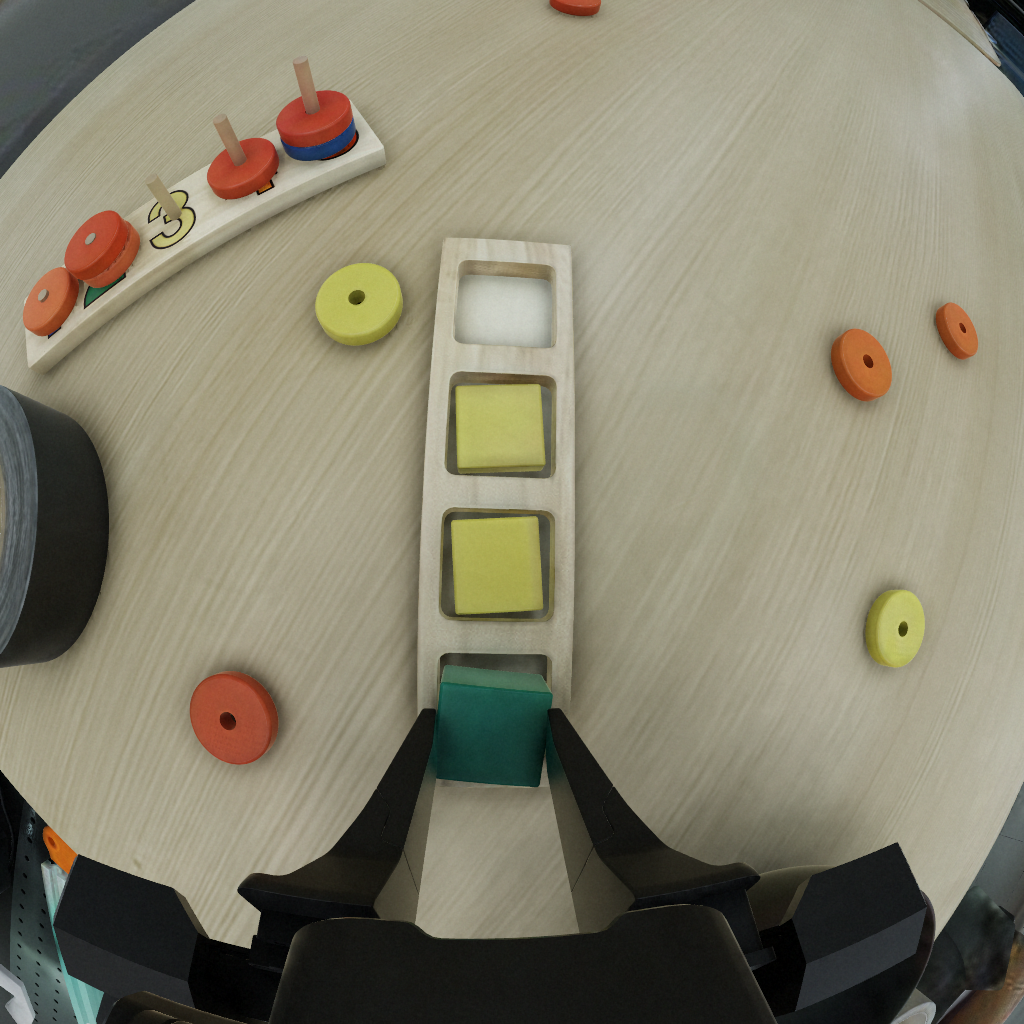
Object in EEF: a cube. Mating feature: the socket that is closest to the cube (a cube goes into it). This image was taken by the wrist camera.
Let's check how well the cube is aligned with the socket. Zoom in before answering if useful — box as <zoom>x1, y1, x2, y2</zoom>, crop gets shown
<zoom>400, 560, 640, 800</zoom>
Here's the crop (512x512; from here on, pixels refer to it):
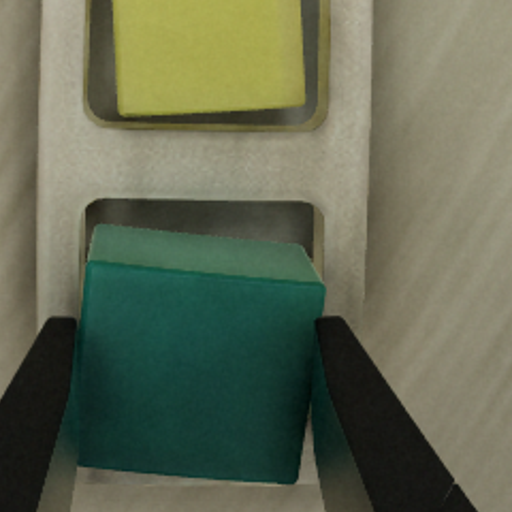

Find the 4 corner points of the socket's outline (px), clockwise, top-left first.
[80, 196], [325, 200], [317, 425], [78, 422]

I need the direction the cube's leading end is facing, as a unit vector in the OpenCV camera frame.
[-0.08, 0.07, 0.99]

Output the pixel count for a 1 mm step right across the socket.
6.1

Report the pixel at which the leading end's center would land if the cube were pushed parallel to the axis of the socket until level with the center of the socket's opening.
[188, 322]

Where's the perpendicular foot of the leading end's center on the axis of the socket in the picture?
[201, 320]

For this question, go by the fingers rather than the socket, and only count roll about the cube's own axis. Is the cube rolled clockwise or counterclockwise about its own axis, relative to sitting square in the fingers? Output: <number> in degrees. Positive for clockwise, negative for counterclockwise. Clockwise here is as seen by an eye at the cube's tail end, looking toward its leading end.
+6

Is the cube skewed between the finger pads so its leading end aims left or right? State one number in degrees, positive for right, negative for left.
0

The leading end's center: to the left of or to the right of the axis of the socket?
Left

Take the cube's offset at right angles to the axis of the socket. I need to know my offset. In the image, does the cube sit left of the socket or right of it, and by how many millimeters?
Left of it, 2.2 mm

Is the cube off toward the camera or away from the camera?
away from the camera

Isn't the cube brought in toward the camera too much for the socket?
No

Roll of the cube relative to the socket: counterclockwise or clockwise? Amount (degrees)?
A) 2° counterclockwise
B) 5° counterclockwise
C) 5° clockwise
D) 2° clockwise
C

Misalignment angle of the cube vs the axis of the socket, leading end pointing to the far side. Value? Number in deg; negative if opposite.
-3

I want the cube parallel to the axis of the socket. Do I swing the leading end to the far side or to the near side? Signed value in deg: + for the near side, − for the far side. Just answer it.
-3
